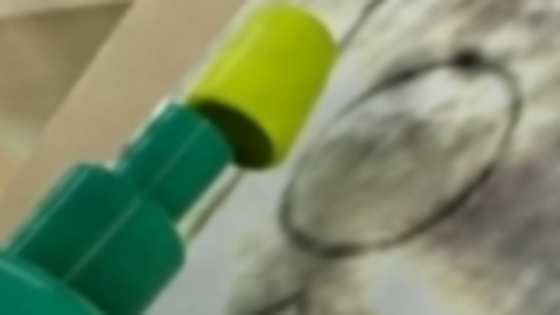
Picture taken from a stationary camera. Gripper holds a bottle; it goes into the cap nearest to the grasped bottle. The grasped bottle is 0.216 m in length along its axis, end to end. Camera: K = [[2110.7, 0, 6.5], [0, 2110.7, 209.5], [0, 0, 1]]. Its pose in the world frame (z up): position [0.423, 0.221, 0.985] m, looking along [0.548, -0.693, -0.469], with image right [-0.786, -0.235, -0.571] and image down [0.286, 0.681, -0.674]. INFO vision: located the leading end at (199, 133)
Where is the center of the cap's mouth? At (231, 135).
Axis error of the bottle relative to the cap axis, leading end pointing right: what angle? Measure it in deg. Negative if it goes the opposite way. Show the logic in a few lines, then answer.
Leading end at (199, 133)
10 mm back along its center line: (137, 205)
If it were straight, that would be at (151, 207)
The difference has a component of 13.2 px left
At about 10.15 px/mm, that's 13.2 / 10.15 = 1.3 mm
Its back end leans asin(1.3 / 10) = 7° that way, so its leading end points right
Final answer: 7
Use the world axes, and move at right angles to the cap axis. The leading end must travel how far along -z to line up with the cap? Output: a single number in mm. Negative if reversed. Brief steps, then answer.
Move right ≈ 2.8 mm, along [-0.54, 0.22, -0.81]
Move farther from the camera ≈ 0.7 mm, along [0.75, -0.31, -0.58]
z: 2.8 × -0.81 + 0.7 × -0.58 = -2.7 mm
Final answer: 2.7
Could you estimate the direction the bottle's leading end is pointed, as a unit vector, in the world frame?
[-0.56, -0.83, -0.01]
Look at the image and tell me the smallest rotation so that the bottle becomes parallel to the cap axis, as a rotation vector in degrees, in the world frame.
[0, 0, 12]
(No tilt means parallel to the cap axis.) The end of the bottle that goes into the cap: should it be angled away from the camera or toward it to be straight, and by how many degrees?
Away from the camera, 10°
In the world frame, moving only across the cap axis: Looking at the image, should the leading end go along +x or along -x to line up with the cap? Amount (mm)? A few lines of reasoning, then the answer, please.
Move right ≈ 2.8 mm, along [-0.54, 0.22, -0.81]
Move farther from the camera ≈ 0.7 mm, along [0.75, -0.31, -0.58]
x: 2.8 × -0.54 + 0.7 × 0.75 = -1.0 mm
Final answer: 1.0 mm -x
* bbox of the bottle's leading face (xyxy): [166, 103, 233, 163]
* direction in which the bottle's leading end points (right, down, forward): [0.64, -0.72, 0.27]
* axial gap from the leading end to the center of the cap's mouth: 2.2 mm
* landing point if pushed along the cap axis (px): (209, 117)
